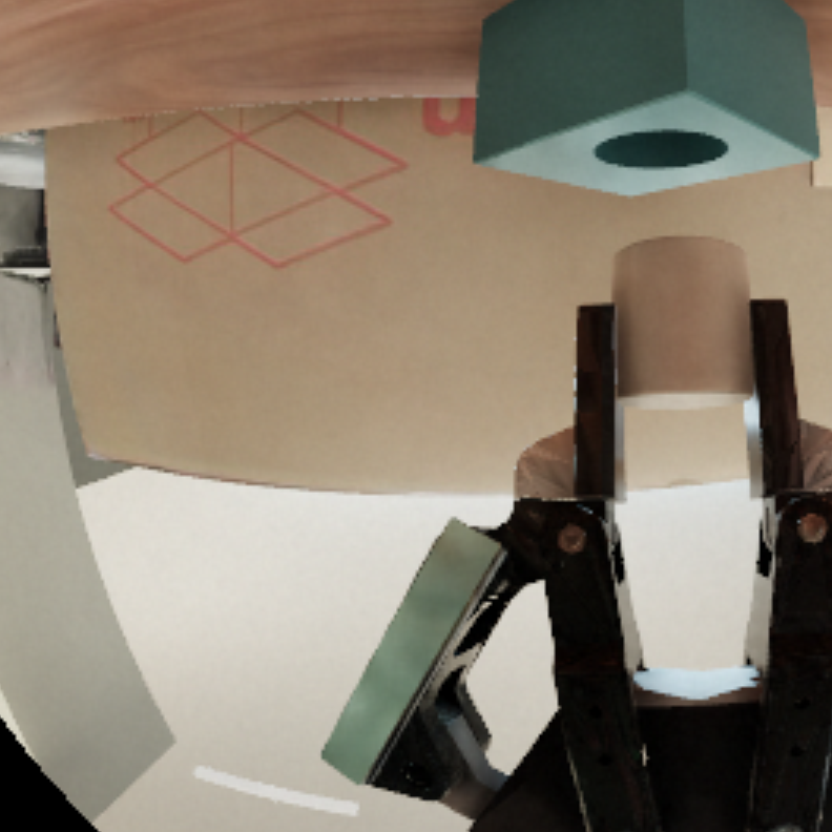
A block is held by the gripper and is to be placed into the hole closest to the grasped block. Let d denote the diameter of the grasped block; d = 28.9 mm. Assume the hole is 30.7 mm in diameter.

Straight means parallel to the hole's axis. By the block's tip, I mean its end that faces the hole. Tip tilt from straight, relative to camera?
15° away from the camera.
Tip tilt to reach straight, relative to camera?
15° toward the camera.
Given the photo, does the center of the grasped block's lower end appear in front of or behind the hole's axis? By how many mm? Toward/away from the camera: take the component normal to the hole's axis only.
Hard to tell from this view: probably between 7 mm in front and 4 mm behind. A closer look or another angle would help.
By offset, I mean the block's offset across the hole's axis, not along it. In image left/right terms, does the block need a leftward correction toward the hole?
Yes
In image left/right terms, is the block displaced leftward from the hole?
No
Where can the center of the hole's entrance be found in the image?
x=661, y=151
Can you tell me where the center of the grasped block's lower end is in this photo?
x=679, y=261
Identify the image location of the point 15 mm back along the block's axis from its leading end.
x=682, y=330
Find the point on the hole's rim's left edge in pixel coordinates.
x=593, y=154
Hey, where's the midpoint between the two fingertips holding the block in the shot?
x=682, y=317
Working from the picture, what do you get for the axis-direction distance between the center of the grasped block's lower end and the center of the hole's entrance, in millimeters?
25
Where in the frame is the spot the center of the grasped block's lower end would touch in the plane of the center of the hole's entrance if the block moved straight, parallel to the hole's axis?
x=675, y=145
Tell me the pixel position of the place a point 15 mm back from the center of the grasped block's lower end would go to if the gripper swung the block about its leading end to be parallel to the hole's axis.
x=682, y=332
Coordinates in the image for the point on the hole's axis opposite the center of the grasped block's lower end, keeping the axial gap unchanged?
x=665, y=263
